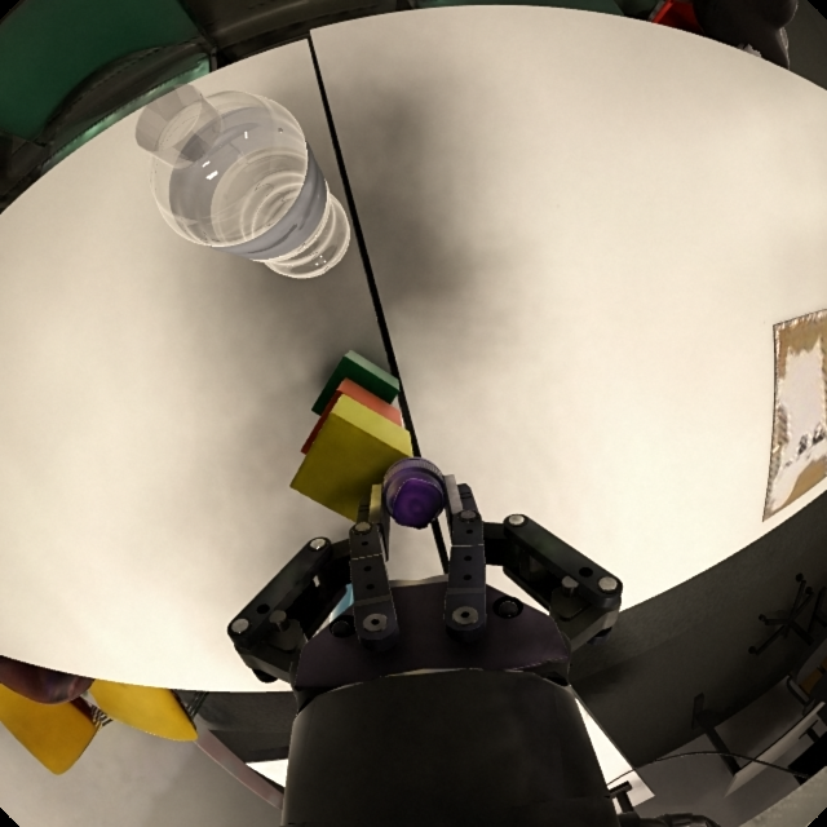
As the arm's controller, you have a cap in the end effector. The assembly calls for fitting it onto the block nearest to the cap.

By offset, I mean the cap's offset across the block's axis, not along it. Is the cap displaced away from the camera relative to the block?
Yes

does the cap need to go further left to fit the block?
yes

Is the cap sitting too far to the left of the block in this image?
No

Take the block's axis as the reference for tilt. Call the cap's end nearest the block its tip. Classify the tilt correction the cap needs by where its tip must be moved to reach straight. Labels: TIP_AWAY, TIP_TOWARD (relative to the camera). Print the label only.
TIP_TOWARD

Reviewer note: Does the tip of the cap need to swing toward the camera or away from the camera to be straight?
The tip needs to swing 4° toward the camera.
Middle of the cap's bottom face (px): [413, 485]
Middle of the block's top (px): [349, 474]
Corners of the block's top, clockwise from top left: [330, 411], [414, 459], [367, 530], [288, 487]
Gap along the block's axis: 5.5 mm
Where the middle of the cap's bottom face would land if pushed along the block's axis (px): [413, 481]
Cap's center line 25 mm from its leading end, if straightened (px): [416, 508]
